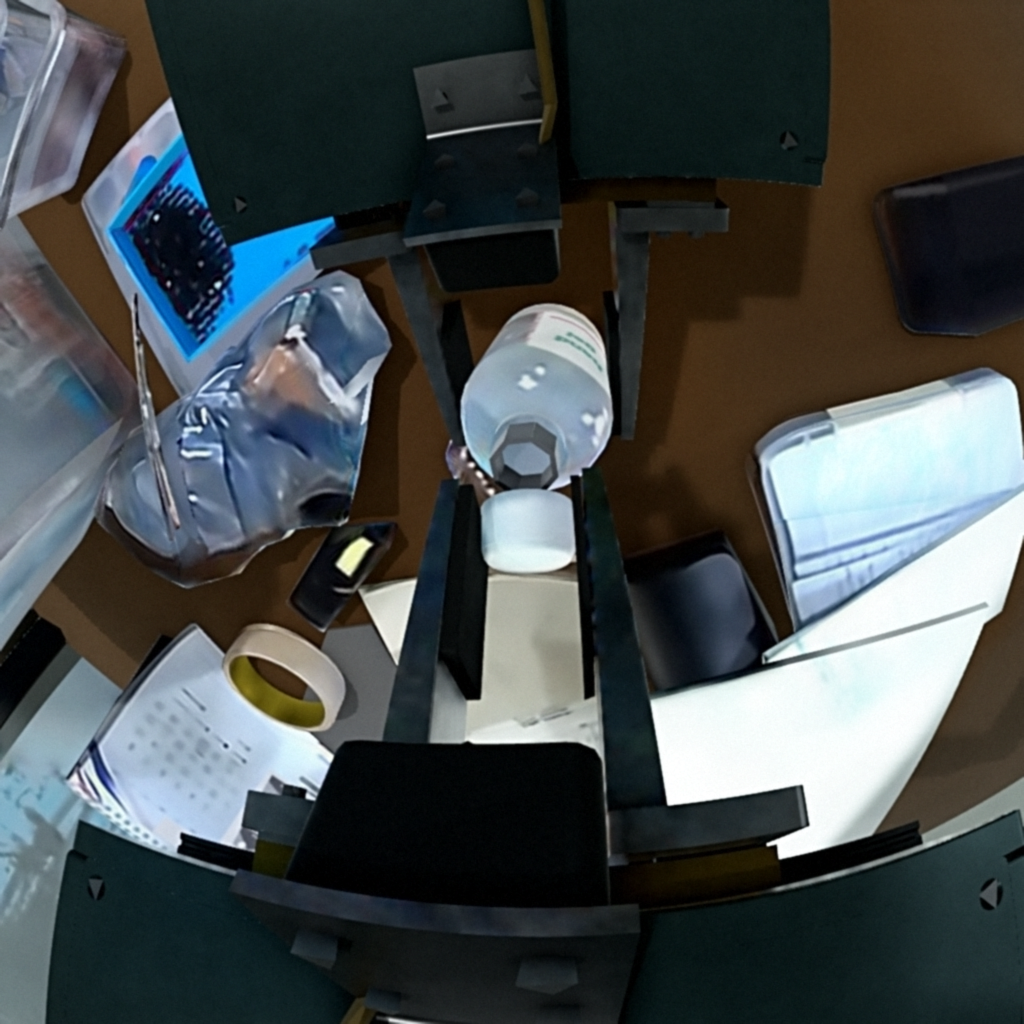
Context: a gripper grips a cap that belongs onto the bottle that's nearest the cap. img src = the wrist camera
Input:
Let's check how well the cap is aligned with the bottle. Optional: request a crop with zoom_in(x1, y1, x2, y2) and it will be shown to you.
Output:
zoom_in(440, 400, 620, 580)
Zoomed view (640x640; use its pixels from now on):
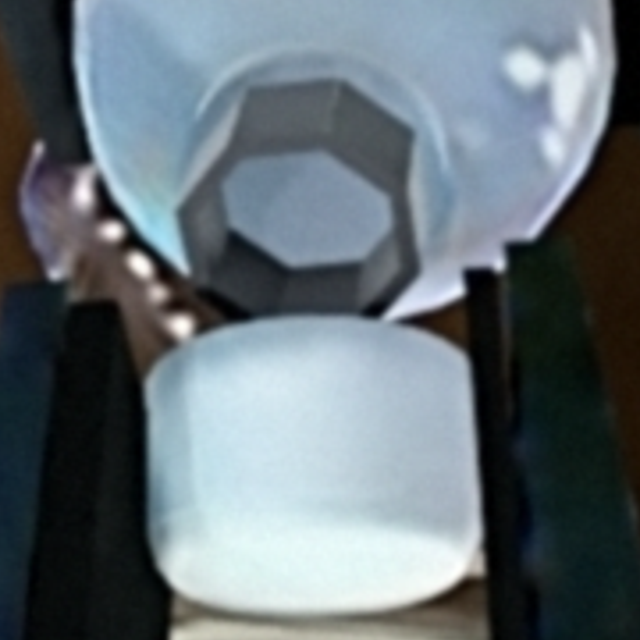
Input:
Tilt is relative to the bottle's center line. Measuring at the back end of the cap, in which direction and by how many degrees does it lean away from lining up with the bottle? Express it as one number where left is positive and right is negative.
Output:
-12°
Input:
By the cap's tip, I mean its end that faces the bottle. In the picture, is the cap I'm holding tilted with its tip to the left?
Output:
Yes
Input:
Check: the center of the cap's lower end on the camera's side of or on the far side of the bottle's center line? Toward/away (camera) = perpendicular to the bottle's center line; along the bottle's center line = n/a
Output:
far side
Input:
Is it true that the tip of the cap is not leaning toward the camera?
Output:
No
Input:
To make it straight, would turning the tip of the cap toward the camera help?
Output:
No
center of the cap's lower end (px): (311, 388)
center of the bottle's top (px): (298, 244)
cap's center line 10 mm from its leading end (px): (315, 530)
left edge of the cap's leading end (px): (146, 386)
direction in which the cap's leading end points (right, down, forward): [-0.01, -0.92, 0.40]
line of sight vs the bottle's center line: 29 degrees
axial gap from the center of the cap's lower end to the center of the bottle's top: 6.9 mm
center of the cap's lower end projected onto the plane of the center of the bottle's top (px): (320, 335)
